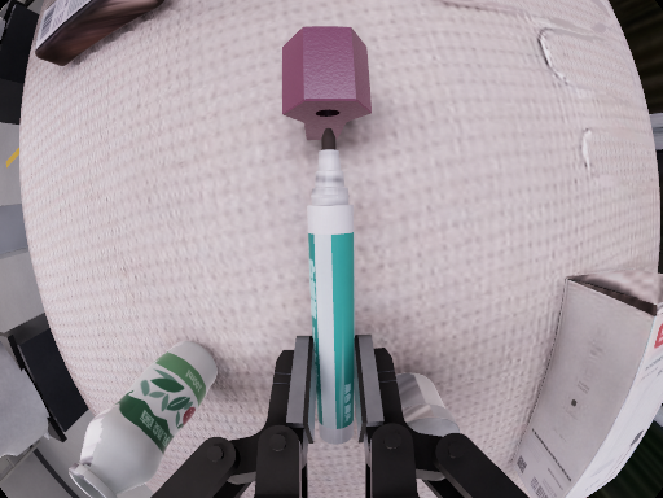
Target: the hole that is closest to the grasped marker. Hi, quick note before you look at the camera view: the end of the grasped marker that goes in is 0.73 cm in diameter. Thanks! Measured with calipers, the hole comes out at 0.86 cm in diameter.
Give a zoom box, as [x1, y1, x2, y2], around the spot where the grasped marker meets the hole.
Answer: [270, 70, 400, 200]
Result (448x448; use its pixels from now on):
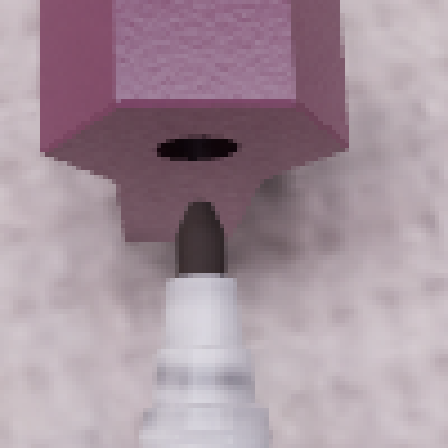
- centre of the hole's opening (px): [196, 149]
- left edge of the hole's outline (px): [154, 151]
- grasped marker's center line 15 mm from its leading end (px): [203, 348]
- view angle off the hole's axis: 73 degrees
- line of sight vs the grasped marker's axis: 75 degrees

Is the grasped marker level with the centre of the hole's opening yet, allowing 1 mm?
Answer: no
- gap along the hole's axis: 6.3 mm
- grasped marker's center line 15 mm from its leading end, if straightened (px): [205, 348]
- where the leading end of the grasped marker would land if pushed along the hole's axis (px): [197, 142]
